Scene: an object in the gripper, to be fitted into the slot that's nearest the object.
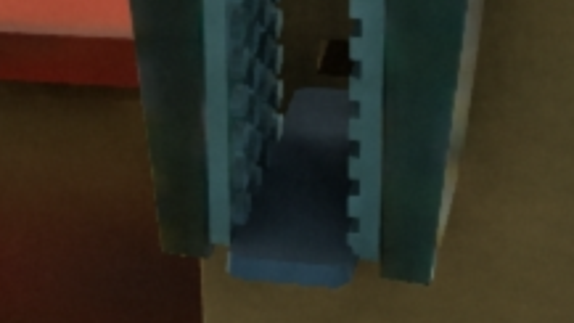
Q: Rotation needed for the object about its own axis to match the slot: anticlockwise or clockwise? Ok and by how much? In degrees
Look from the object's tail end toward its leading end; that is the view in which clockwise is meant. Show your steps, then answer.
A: Across its leading end, its midline runs from (295, 93) to (404, 99)
Matched to the slot, that would run from (295, 91) to (404, 102)
So it's rolled about 3° anticlockwise
Final answer: 3° clockwise
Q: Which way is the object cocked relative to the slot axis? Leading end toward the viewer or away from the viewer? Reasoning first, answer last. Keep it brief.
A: If it were straight, the object would be seen about 33° from end-on
It's seen about 31° from end-on
Its tail end leans 33 - 31 = 2° toward the viewer, so its leading end points away from the viewer
Final answer: Away
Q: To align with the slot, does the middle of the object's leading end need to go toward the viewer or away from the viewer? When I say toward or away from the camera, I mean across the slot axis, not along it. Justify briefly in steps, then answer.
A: Leading end at (349, 96), slot at (383, 62)
Gap along the axis ≈ 4.7 mm
Pushed straight in, it lands at (356, 74)
Its miss has a component of 19.7 px away from the viewer
Scale that way ≈ 7.71 px/mm
Offset = 19.7 / 7.71 = 2.6 mm
Final answer: Toward
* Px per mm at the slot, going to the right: 9.4
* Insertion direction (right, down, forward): [0.36, -0.48, 0.80]
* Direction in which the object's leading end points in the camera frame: [0.37, -0.46, 0.81]
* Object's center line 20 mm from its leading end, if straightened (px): (314, 198)
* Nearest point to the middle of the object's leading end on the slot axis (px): (375, 84)
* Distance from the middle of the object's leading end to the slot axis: 3.4 mm
